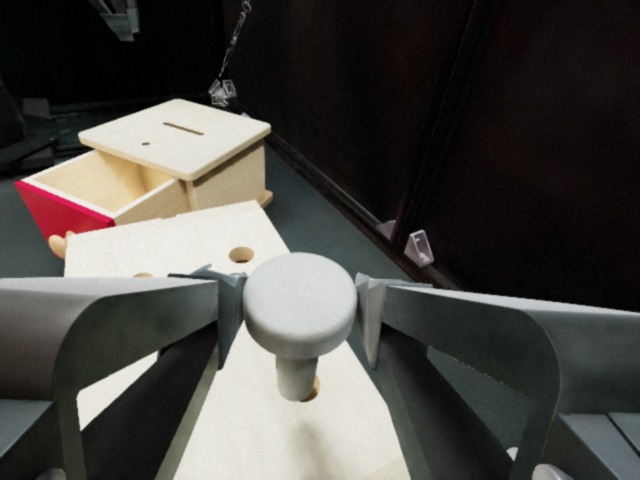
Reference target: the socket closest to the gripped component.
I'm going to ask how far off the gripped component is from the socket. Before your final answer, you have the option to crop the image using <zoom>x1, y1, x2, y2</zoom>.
<zoom>160, 250, 390, 480</zoom>
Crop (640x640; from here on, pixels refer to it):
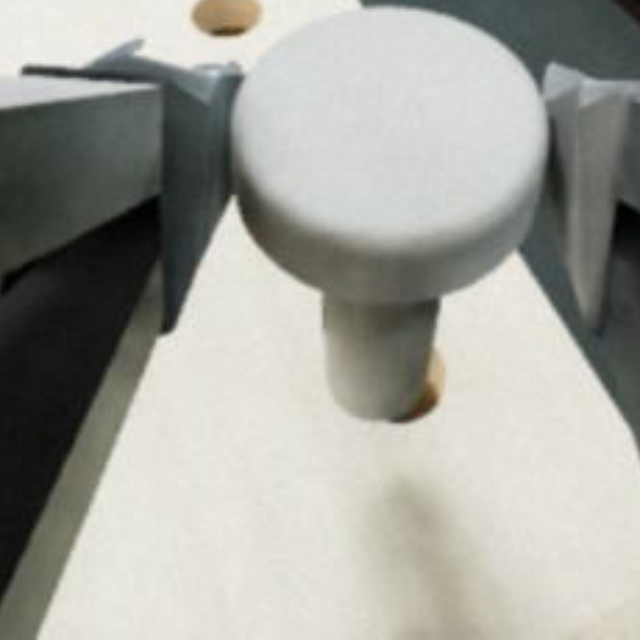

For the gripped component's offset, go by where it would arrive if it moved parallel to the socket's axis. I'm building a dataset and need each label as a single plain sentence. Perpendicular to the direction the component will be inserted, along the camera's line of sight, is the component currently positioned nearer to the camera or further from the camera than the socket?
It is positioned nearer to the camera.

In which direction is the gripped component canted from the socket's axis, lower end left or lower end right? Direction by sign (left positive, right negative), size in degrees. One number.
-1
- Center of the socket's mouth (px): (398, 375)
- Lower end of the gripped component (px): (377, 372)
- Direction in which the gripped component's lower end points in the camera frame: [-0.08, 0.77, 0.63]
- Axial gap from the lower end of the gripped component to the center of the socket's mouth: 21.0 mm
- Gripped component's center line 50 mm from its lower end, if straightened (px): (397, 144)
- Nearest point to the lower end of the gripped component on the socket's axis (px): (407, 307)
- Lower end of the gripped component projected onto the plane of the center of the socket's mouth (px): (371, 438)
